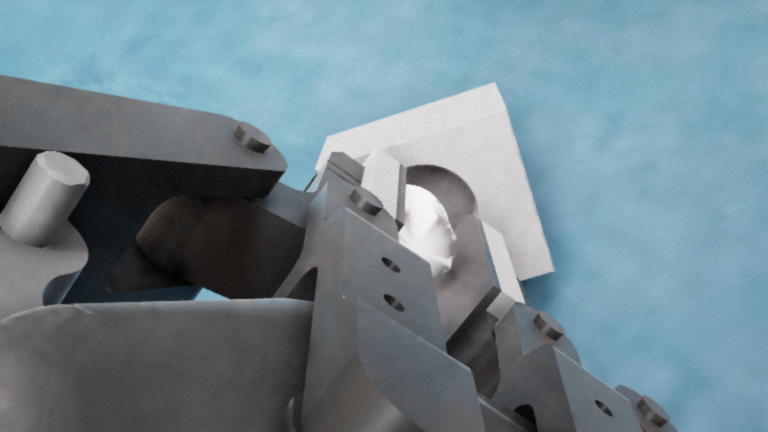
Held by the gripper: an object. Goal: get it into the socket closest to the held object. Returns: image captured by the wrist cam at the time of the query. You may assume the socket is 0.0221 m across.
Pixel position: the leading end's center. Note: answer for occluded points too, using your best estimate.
(404, 226)
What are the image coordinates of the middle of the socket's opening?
(424, 216)
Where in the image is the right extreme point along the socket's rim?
(478, 216)
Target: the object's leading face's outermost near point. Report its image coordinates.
(404, 184)
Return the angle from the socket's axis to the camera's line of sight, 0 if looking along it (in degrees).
20
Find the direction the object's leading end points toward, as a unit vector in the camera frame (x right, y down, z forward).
[-0.07, -0.21, 0.97]
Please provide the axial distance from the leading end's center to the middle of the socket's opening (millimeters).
5
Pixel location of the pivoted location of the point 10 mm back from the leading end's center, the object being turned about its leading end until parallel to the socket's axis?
(404, 245)
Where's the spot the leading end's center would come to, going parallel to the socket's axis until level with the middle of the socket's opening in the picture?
(405, 217)
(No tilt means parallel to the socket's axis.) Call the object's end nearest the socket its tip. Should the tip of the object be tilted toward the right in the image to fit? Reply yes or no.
yes
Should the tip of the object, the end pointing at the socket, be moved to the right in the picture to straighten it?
Yes
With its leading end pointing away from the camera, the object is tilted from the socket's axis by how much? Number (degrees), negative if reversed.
8
